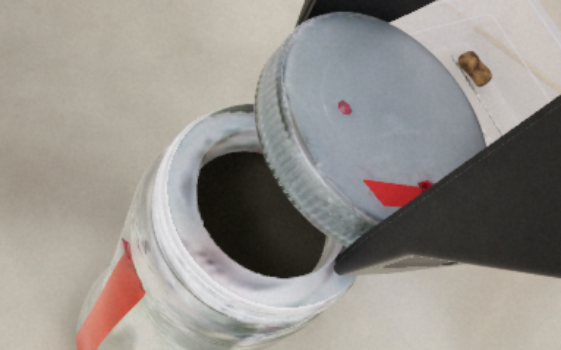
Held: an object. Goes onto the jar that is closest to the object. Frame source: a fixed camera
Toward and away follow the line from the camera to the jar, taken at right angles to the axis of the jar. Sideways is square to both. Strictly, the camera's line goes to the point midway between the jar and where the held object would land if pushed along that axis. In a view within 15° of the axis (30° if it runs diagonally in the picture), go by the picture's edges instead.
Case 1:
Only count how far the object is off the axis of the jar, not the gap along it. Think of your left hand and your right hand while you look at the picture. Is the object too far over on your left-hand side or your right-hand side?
It's too far over on the right-hand side.
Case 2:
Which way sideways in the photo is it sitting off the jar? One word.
right
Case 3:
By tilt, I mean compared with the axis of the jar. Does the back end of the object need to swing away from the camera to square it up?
No
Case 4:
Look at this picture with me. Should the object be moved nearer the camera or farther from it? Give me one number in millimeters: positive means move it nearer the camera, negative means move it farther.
+22.5 mm
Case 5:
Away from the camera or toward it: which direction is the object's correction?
Toward the camera.
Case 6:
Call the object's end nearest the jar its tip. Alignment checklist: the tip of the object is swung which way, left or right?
left
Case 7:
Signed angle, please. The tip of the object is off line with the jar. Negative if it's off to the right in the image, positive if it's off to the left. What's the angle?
4.8°
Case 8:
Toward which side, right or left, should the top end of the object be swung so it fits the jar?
left
